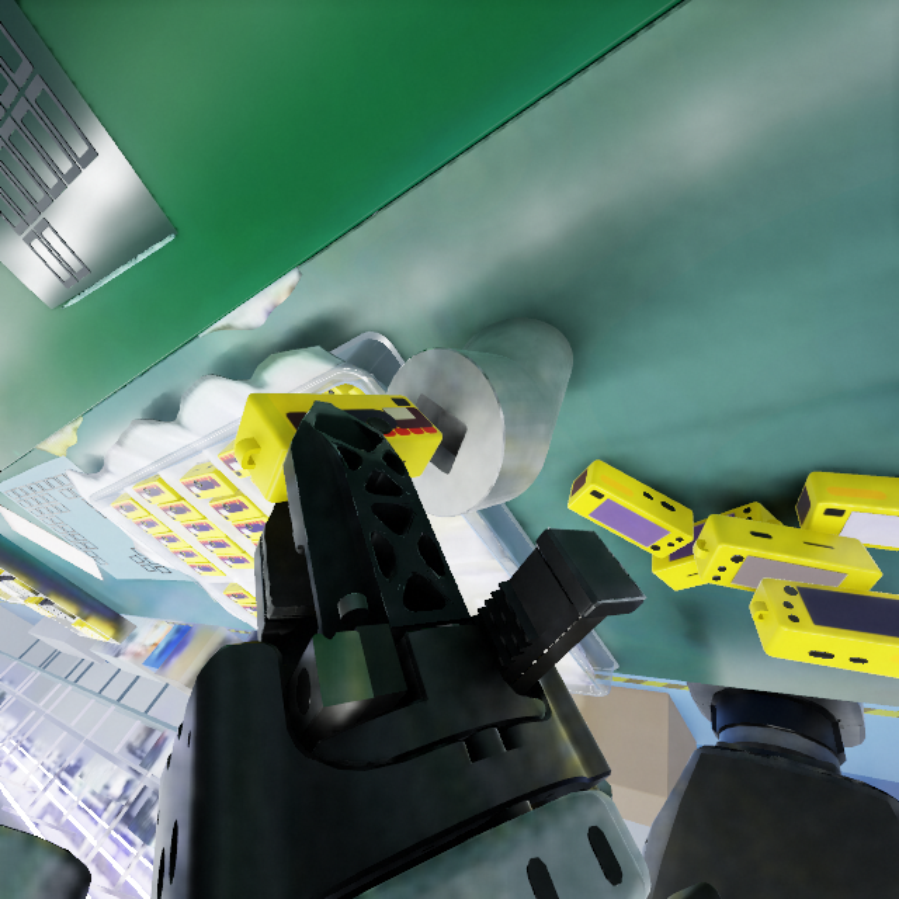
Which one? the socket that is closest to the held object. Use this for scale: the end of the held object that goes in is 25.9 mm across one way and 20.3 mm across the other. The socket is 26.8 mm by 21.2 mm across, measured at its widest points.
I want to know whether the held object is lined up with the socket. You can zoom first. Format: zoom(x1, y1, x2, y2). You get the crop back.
zoom(170, 310, 550, 690)
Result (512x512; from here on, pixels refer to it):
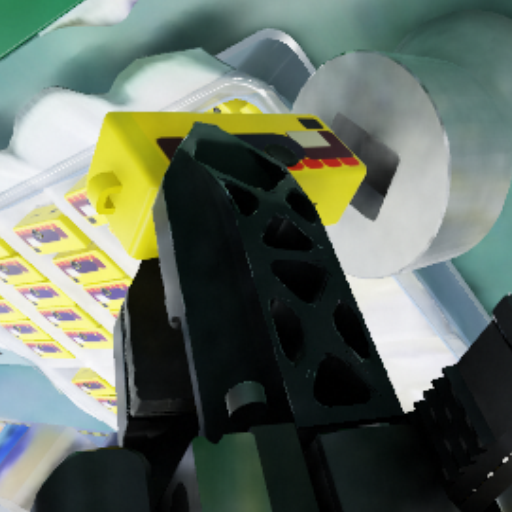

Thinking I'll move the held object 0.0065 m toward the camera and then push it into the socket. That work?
Not yet. Turn the held object 9 deg counterclockwise, as seen from its back end. Then make that move, and guide it straight in.

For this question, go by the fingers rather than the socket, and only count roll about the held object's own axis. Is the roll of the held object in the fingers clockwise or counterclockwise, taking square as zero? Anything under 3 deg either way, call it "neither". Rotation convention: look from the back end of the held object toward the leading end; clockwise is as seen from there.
neither
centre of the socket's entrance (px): [355, 166]
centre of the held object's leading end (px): [328, 168]
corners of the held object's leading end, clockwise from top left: [317, 112], [371, 169], [339, 225], [290, 168]
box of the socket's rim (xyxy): [314, 110, 401, 224]
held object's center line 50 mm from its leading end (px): [164, 181]
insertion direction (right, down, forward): [0.67, -0.08, 0.74]
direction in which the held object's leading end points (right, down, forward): [0.65, -0.08, 0.76]
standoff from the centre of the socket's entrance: 0.0041 m
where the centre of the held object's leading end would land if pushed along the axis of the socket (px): [338, 167]
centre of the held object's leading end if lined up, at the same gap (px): [344, 167]
